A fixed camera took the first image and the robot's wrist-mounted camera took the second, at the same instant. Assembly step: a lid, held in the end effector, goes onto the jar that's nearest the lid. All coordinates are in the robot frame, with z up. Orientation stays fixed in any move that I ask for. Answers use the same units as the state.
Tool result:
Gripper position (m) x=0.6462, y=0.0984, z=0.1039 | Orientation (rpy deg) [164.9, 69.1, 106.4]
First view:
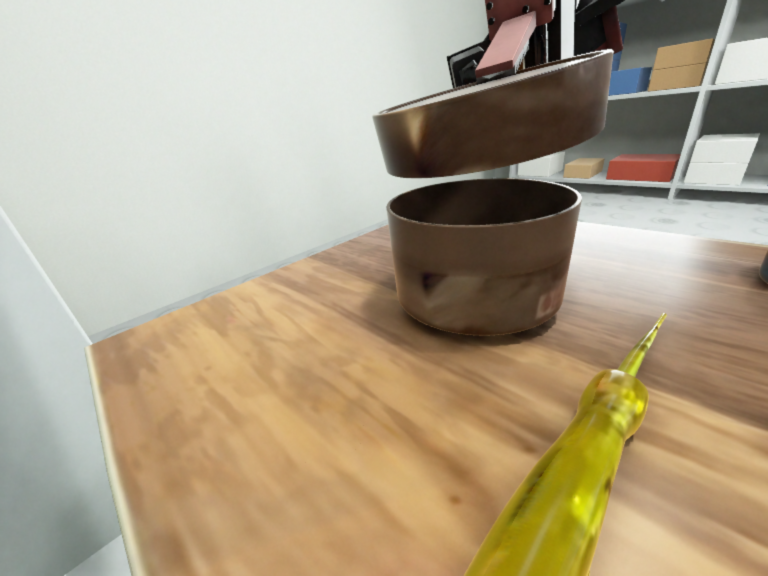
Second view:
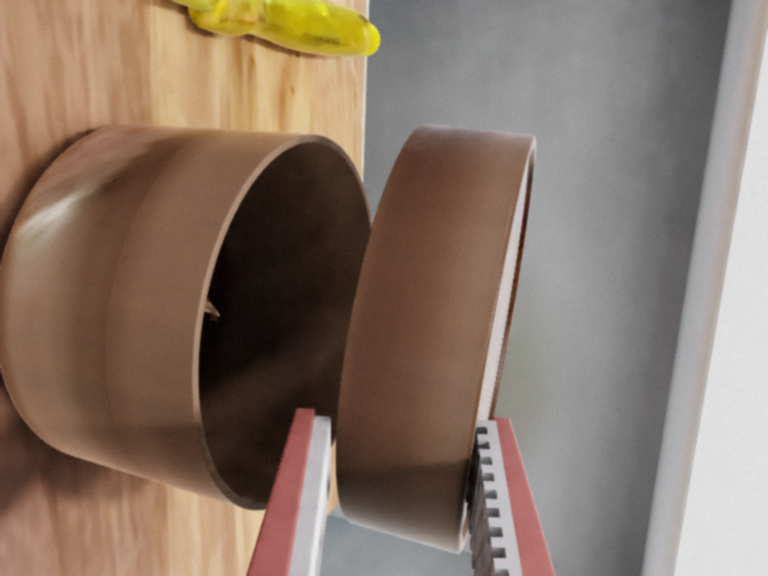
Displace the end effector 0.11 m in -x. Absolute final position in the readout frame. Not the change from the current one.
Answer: x=0.5362, y=0.0984, z=0.1039
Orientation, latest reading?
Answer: [164.9, 69.1, 106.4]
